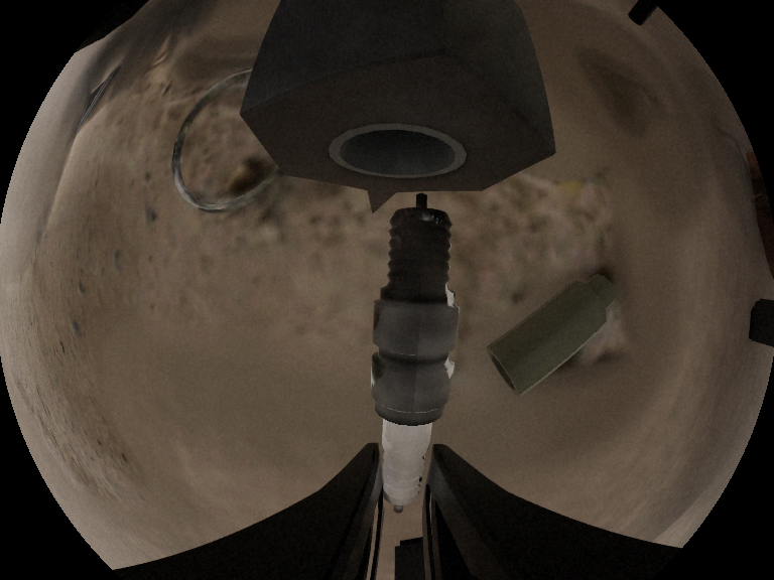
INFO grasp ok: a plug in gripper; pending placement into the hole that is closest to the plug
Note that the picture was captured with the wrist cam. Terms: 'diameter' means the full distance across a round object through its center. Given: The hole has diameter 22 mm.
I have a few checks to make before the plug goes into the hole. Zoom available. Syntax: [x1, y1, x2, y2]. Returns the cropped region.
[180, 40, 570, 430]
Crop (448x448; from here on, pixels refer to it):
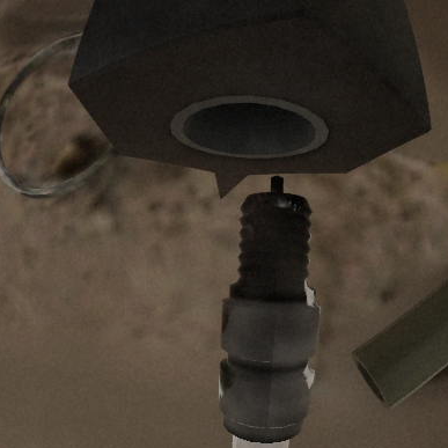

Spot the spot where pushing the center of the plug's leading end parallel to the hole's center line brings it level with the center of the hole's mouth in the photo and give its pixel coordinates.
(277, 150)

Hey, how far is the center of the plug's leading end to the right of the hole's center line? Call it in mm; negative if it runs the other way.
5

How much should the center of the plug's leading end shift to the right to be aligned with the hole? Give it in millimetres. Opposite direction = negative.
-5

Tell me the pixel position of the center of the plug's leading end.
(277, 175)

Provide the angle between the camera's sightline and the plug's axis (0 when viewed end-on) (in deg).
75 deg

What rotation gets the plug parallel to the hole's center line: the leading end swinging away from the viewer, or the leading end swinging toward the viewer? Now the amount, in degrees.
0 deg

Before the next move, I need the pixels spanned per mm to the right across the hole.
6.0

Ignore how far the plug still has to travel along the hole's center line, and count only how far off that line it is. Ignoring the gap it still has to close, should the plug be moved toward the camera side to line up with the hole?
Yes

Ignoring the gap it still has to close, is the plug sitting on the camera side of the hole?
No

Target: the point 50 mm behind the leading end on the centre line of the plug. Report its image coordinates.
(262, 426)

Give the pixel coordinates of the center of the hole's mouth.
(249, 133)

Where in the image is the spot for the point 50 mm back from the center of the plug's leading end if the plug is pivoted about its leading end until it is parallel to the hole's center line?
(261, 427)

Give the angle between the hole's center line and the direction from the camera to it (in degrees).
67 deg

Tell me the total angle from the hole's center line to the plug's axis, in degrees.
0 deg
